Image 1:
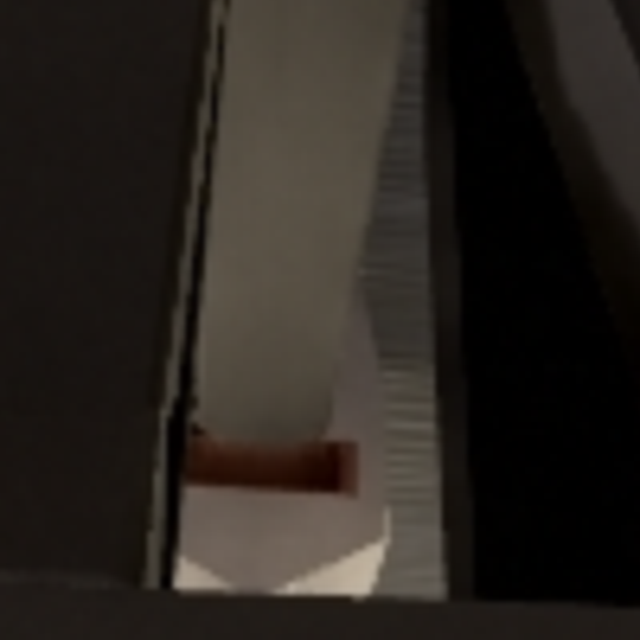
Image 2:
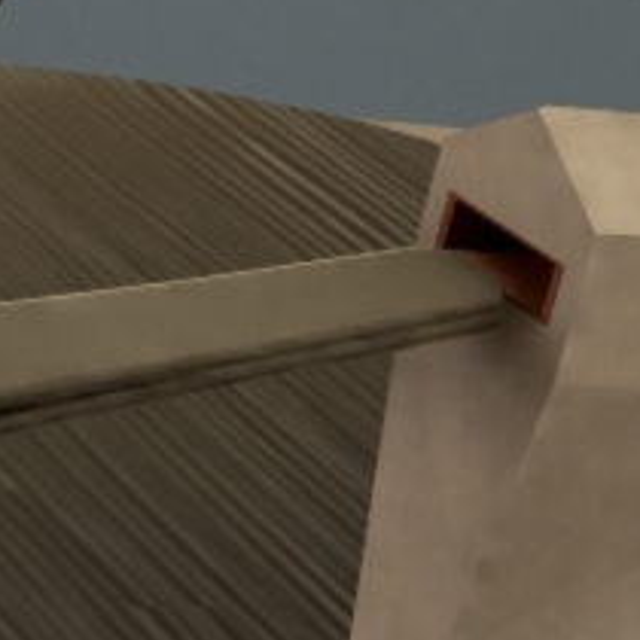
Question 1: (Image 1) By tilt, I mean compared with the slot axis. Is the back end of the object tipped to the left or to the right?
left

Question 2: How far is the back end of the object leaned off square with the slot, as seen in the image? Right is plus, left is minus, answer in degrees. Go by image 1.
-5°

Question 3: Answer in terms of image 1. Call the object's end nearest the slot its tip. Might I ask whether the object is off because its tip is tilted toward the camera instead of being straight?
Yes

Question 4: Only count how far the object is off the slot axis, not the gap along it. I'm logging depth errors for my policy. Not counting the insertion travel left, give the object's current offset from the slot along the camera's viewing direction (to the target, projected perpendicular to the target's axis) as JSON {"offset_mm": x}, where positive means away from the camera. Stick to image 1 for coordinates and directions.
{"offset_mm": 2}

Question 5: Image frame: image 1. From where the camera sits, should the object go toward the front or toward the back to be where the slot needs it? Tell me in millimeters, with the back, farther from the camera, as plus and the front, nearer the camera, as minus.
-2 mm

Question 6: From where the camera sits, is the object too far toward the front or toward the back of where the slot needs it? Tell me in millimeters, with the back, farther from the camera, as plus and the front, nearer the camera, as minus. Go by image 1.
+2 mm
